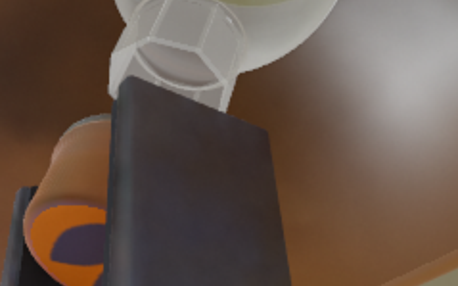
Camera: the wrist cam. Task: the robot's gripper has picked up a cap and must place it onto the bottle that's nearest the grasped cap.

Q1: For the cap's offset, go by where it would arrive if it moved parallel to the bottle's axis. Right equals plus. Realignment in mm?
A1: -1 mm
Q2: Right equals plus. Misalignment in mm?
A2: 1 mm
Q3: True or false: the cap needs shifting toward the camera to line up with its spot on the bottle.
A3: True
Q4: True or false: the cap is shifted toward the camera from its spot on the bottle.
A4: False
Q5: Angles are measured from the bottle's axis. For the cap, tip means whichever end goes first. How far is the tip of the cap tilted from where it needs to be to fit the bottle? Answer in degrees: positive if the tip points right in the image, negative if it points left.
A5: +3°
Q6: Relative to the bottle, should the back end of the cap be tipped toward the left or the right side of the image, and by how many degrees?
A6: Toward the right side, 3 degrees
